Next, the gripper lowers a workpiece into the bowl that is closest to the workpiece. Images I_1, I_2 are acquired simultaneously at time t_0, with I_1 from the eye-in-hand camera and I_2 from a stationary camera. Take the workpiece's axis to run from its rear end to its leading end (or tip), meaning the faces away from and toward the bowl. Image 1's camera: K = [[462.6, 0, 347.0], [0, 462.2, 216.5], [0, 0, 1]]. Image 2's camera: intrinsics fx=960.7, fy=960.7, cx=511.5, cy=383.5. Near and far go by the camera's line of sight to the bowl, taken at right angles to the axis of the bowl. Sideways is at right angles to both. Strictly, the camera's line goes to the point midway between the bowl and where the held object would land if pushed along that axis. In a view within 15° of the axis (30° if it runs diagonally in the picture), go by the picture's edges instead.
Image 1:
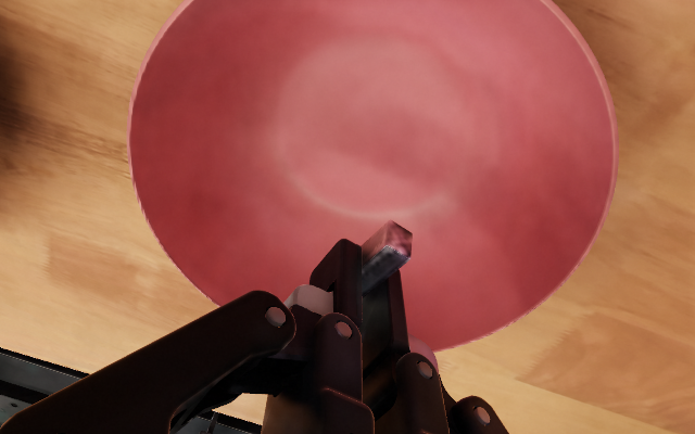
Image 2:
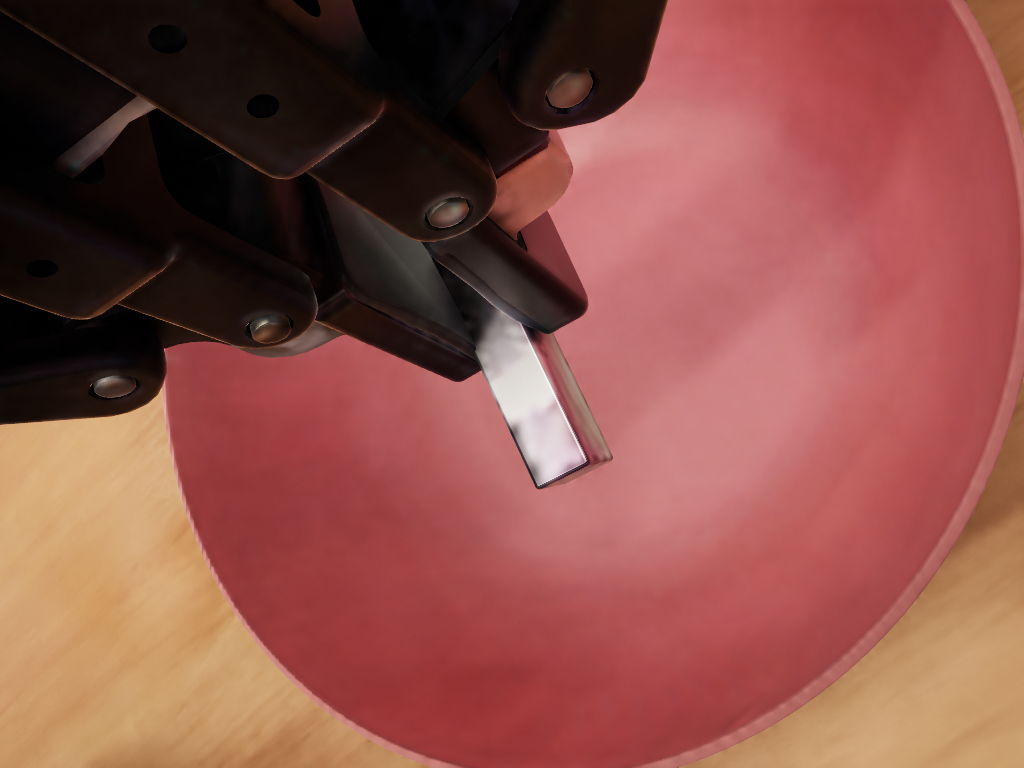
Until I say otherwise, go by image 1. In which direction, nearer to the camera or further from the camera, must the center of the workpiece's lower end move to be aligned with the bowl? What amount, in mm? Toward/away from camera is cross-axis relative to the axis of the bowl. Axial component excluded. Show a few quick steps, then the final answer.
Image 1: leading end at (351, 269), bowl at (359, 206)
Image 2: leading end at (511, 307), bowl at (496, 284)
Let g be the gap along the axis, d the offset away from image 1's camera, and s the offset to the right in image 1
s ≈ 0.2 mm
In image 1 it looks 22.3 mm out along the axis: 0.56 g + 0.83 d = 22.3
In image 2 it looks -3.6 mm out along the axis: 0.53 g - 0.83 d - 0.14 s = -3.6
Solving: g = 17.2 mm, d = 15.3 mm
So: nearer, 15.3 mm
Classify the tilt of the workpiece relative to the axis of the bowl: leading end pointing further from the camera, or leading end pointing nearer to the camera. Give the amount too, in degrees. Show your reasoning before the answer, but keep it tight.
If it were straight, the workpiece would be seen about 42° from end-on
It's seen about 50° from end-on
Its rear end leans 50 - 42 = 8° further from the camera, so its leading end points nearer to the camera
So: nearer, 8°
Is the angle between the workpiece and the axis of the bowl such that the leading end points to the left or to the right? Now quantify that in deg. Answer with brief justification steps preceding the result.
Leading end at (351, 269)
10 mm back along its center line: (346, 292)
If it were straight, that would be at (348, 289)
The difference has a component of 1.7 px to the left
At about 3.01 px/mm, that's 1.7 / 3.01 = 0.6 mm
Its rear end leans asin(0.6 / 10) = 3° that way, so its leading end points to the right
So: right, 3°
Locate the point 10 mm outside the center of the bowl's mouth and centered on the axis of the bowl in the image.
(357, 222)
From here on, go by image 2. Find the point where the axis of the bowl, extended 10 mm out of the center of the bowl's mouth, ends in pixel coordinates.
(467, 271)
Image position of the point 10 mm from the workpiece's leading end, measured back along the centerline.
(483, 301)
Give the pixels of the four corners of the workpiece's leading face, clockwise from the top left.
(415, 169), (460, 138), (615, 459), (564, 485)
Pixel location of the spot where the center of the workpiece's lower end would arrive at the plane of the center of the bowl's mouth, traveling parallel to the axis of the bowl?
(558, 327)
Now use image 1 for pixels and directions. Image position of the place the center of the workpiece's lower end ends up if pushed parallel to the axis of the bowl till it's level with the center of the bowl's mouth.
(355, 239)
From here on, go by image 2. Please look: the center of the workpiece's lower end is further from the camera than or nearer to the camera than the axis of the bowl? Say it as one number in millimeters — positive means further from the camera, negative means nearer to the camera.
-15.1
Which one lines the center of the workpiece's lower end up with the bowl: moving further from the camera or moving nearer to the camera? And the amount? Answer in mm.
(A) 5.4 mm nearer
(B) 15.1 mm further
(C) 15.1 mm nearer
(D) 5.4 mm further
B
